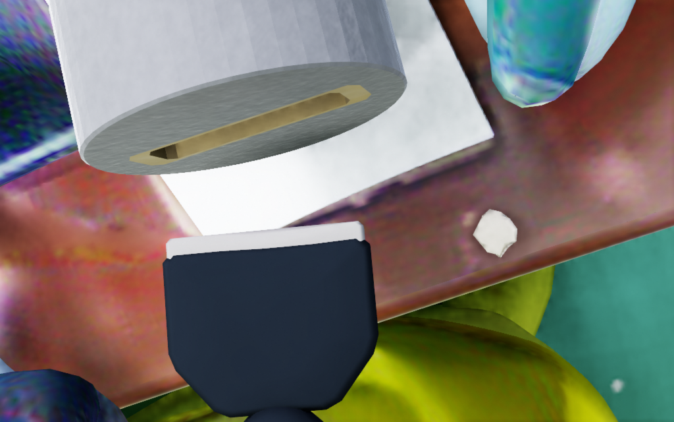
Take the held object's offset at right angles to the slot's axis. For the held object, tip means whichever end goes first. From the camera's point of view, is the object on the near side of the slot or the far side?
The near side.
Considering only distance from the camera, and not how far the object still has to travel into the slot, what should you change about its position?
Move it farther from the camera
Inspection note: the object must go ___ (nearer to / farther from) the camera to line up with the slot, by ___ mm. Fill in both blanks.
Farther from, 2.8 mm
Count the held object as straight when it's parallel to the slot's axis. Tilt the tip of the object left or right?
Left
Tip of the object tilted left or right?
Right
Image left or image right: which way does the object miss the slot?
Image left
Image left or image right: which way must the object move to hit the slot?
Image right
